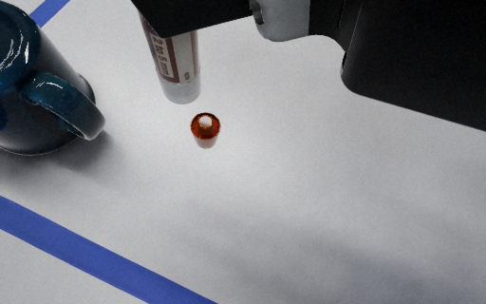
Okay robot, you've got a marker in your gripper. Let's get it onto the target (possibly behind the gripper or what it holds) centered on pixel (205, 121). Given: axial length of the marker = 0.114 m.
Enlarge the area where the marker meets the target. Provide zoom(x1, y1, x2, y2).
zoom(130, 0, 270, 140)
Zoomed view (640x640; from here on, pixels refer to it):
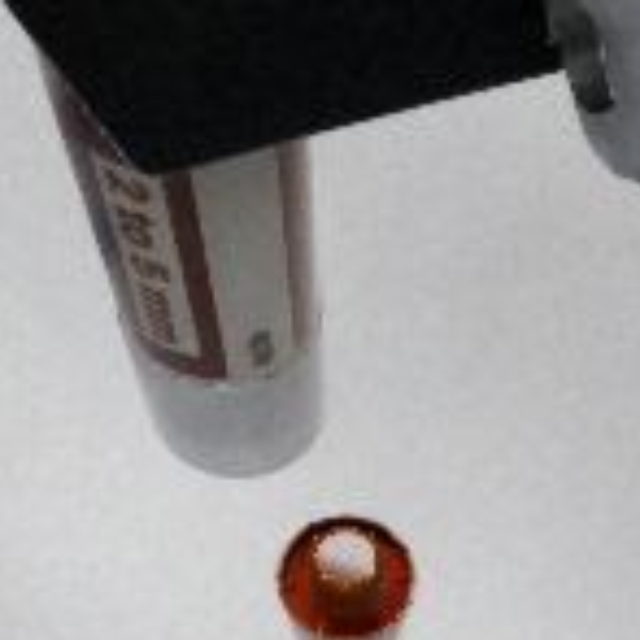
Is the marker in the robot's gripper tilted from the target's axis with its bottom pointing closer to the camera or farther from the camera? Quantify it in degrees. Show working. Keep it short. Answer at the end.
Bottom at (239, 401)
20 mm back along its center line: (215, 274)
If it were straight, that would be at (214, 268)
The difference has a component of 6.6 px closer to the camera
At about 9.64 px/mm, that's 6.6 / 9.64 = 0.7 mm
Its rear end leans asin(0.7 / 20) = 2° that way, so its bottom points farther from the camera
Answer: 2 degrees farther
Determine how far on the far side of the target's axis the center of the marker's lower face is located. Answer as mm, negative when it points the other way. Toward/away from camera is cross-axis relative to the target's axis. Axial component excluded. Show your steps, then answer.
Bottom at (239, 401), target at (346, 558)
Gap along the axis ≈ 32.9 mm
Pushed straight on, it lands at (265, 546)
Its miss has a component of 18.9 px farther from the camera
Scale that way ≈ 6.92 px/mm
Offset = 18.9 / 6.92 = 2.7 mm
Answer: 2.7
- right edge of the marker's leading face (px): (327, 396)
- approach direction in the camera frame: [-0.13, 0.32, 0.94]
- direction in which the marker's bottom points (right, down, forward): [-0.14, 0.29, 0.95]
